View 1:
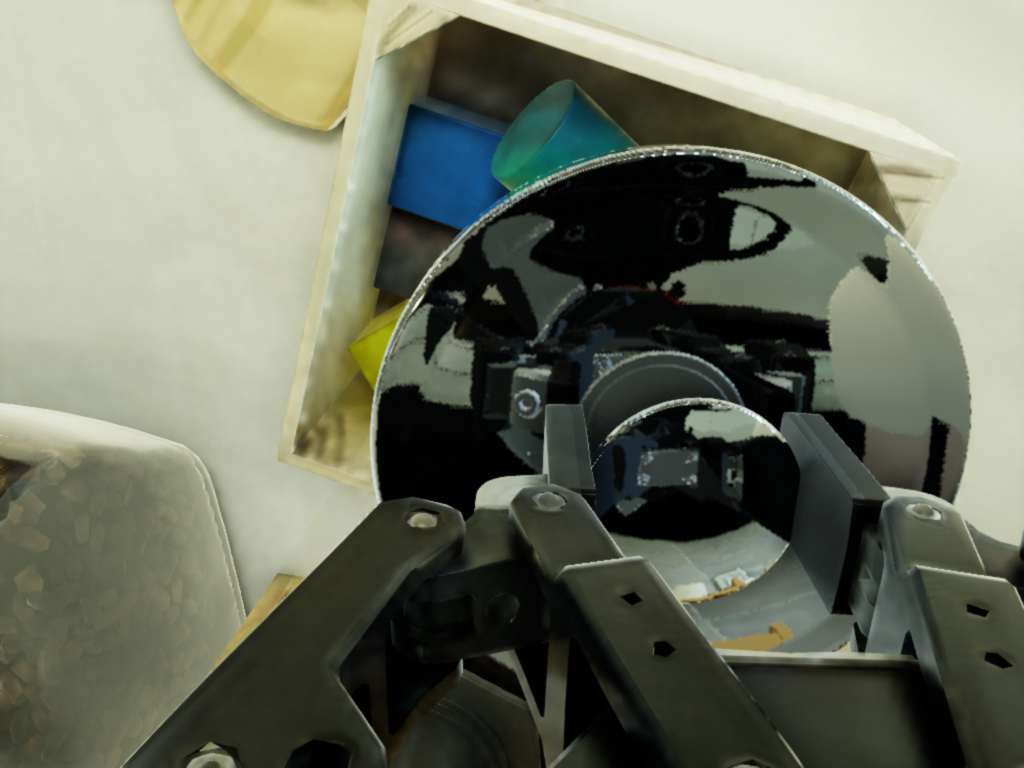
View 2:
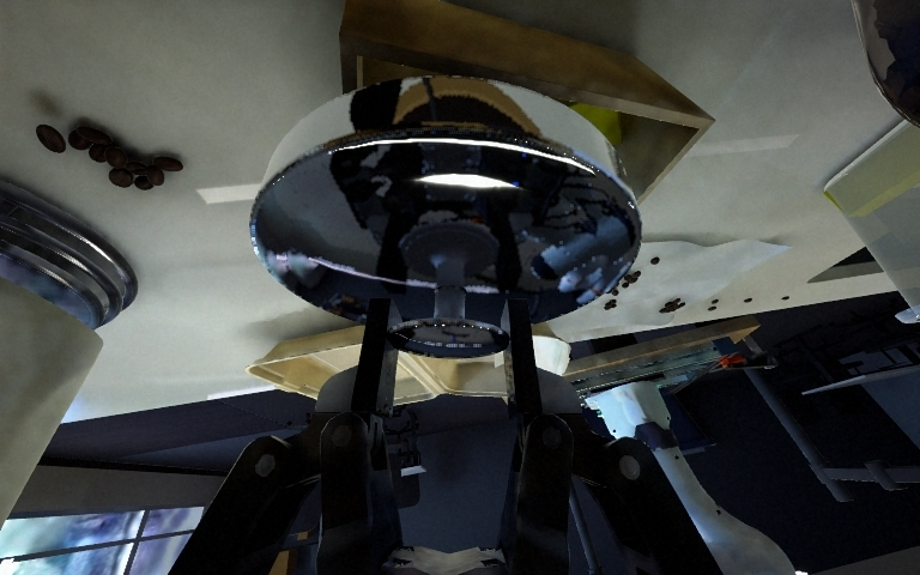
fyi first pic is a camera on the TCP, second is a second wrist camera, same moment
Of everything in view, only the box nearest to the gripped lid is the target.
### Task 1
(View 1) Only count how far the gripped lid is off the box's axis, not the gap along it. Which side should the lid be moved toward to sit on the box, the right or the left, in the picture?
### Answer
left
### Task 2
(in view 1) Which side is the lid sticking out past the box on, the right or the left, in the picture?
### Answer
right
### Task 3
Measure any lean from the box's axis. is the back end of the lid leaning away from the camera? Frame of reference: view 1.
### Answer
no
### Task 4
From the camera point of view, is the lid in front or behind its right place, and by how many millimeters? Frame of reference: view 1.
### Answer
Behind, 13.4 mm
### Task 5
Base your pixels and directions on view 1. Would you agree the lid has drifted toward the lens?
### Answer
No
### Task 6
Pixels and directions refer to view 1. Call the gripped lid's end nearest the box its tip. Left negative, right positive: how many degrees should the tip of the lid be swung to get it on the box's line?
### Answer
9°
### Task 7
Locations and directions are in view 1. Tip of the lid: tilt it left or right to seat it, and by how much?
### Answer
Right by 9°
